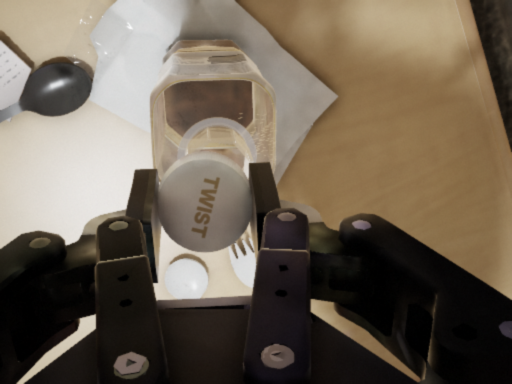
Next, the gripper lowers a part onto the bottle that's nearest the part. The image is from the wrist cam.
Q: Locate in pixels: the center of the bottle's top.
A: [219, 171]
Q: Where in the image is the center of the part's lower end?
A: [204, 197]
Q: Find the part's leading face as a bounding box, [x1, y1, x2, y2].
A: [158, 151, 251, 242]
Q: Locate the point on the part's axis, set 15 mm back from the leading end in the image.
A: [204, 203]
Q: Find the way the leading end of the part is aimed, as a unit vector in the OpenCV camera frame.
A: [-0.09, -0.11, 0.99]
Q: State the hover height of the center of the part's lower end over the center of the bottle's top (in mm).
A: 20.9
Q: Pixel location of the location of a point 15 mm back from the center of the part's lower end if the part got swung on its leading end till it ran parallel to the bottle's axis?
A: [205, 213]
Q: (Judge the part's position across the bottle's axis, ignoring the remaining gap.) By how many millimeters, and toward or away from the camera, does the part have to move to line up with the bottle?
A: 2.0 mm toward the camera.
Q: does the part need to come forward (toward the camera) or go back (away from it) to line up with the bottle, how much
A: forward, 2.0 mm
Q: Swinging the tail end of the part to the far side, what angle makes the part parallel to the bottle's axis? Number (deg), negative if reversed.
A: +13.9
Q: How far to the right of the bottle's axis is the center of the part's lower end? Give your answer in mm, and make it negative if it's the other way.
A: -6.3
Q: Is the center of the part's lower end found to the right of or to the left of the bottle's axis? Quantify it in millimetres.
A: 6.3 mm left
